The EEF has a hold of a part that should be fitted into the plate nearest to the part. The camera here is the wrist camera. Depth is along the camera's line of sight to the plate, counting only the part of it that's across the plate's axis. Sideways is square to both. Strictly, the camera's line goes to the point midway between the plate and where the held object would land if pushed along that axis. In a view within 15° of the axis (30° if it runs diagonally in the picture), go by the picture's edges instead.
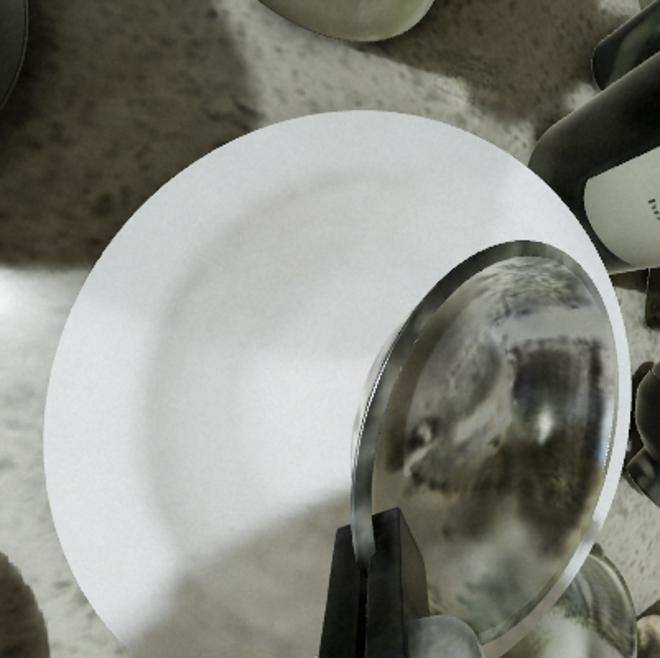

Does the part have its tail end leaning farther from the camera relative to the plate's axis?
Yes

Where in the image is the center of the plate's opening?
(429, 404)

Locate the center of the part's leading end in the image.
(455, 413)

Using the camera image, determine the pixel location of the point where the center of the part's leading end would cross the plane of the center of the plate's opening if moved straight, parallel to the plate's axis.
(431, 404)

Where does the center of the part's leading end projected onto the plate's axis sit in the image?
(453, 414)

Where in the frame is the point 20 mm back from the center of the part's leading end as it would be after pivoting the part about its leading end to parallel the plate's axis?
(485, 425)
